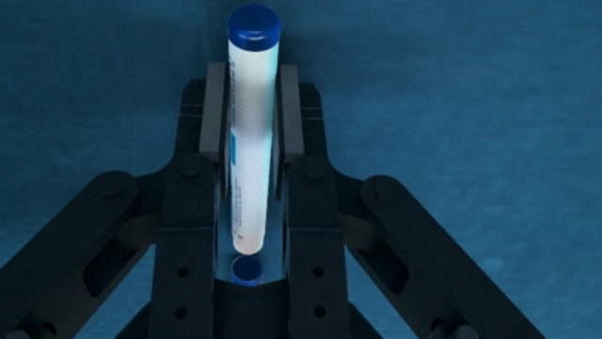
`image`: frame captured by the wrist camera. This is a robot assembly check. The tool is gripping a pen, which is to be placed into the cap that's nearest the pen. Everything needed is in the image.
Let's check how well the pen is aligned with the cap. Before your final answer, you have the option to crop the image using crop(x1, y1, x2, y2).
crop(190, 190, 290, 290)
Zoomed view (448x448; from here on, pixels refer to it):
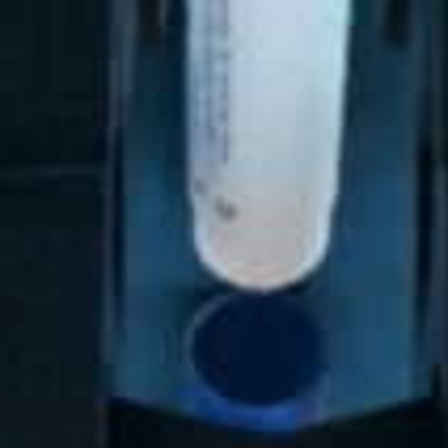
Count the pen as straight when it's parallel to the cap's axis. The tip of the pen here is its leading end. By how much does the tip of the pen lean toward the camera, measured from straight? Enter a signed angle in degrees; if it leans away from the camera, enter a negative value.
-6°
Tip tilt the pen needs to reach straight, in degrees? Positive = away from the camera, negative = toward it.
-6°
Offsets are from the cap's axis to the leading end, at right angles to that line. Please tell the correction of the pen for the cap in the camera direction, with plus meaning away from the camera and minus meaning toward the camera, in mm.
-2.4 mm
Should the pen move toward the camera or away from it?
toward
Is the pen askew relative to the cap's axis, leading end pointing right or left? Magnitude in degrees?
0°
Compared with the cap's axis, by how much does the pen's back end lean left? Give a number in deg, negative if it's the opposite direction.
0
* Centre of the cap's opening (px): (257, 348)
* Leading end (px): (260, 288)
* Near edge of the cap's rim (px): (255, 406)
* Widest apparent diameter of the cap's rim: 133 px
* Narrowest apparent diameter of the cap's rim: 112 px
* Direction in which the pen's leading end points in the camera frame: [-0.09, 0.61, 0.79]
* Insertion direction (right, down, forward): [-0.09, 0.69, 0.72]
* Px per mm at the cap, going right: 9.7
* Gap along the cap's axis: 7.5 mm
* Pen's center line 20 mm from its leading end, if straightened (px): (264, 169)
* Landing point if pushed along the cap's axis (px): (258, 329)
